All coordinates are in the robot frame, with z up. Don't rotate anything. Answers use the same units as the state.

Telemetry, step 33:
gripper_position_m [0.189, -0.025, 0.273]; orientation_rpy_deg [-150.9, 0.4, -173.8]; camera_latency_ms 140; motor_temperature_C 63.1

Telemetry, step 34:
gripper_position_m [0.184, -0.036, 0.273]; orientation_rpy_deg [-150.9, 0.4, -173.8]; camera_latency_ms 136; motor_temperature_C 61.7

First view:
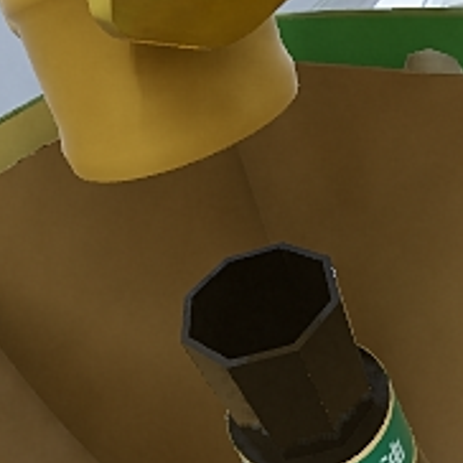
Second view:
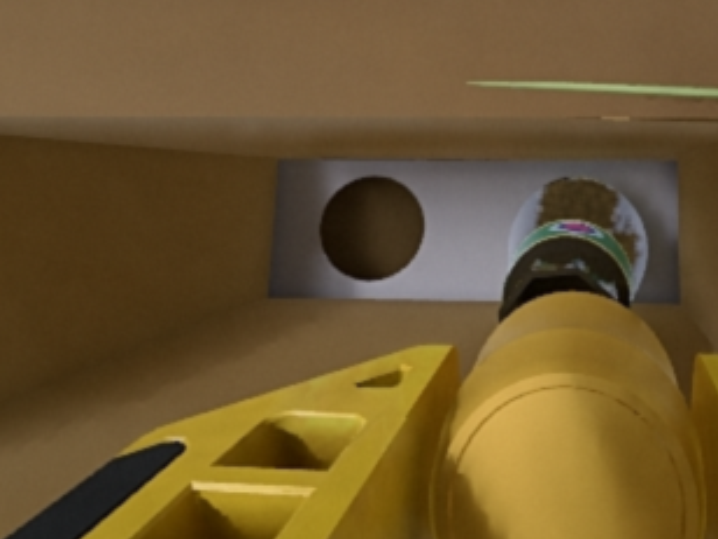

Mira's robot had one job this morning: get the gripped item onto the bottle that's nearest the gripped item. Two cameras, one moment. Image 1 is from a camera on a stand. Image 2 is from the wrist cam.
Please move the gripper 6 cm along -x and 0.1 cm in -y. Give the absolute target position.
[0.124, -0.037, 0.273]

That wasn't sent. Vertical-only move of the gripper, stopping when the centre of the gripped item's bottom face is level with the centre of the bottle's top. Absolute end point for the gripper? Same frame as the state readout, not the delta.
[0.184, -0.036, 0.241]
